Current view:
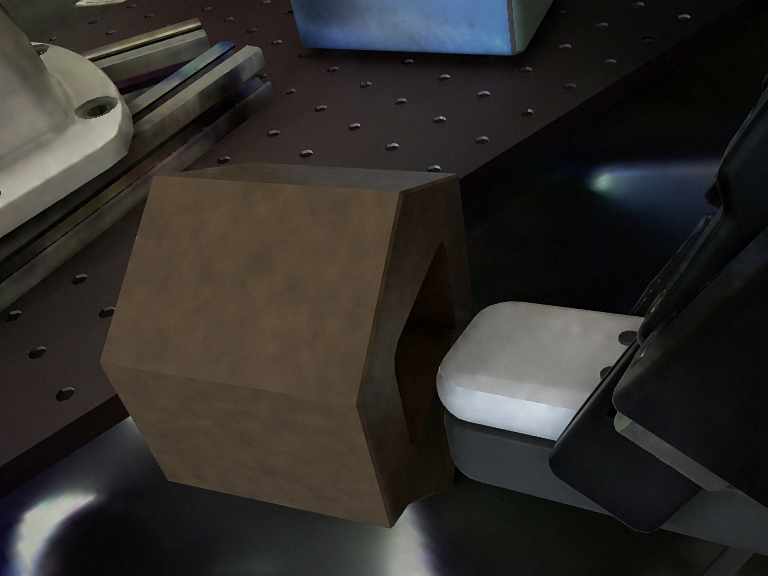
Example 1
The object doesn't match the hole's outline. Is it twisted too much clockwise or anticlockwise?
clockwise
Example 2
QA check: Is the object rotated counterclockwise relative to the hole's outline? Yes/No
No
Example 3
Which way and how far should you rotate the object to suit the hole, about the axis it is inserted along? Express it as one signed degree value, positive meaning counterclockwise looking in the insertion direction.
+9°
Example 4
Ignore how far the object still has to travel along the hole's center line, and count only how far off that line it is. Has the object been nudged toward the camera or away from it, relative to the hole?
Away from it
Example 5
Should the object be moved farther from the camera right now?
No
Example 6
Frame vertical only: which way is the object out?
Toward the bottom
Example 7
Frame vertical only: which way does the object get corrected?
Toward the top
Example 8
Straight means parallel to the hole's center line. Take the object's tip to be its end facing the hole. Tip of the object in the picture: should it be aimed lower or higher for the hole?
lower
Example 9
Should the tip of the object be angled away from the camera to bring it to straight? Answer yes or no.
no
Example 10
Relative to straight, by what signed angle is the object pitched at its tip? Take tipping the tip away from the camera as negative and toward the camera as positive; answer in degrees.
-11°
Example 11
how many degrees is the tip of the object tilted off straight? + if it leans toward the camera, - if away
-11°
